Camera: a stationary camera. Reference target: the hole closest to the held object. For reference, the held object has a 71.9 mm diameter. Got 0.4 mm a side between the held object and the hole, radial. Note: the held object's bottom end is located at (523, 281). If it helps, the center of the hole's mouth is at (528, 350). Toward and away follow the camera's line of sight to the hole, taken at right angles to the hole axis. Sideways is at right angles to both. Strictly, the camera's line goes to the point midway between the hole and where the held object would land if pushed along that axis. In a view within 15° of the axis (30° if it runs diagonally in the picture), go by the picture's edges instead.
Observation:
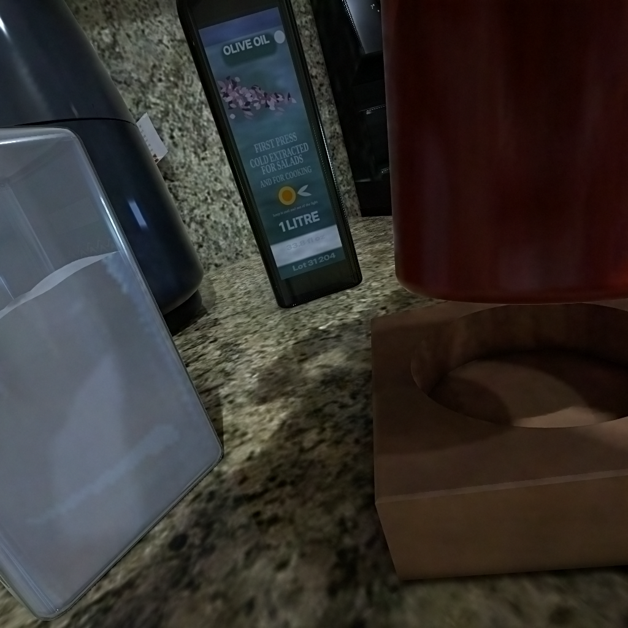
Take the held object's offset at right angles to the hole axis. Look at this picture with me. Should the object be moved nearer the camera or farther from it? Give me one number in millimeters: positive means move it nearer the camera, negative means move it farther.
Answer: -1.4 mm
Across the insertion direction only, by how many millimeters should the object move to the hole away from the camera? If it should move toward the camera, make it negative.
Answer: +1.4 mm
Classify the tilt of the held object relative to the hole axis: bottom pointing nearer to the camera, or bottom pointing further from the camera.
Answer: nearer
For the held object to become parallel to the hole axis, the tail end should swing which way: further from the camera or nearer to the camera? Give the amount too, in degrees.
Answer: 12° nearer
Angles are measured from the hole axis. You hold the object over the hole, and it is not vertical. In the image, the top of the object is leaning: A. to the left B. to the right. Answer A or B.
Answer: B
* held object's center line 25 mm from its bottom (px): (525, 191)
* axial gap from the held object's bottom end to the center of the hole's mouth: 23.4 mm
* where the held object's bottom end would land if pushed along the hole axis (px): (531, 352)
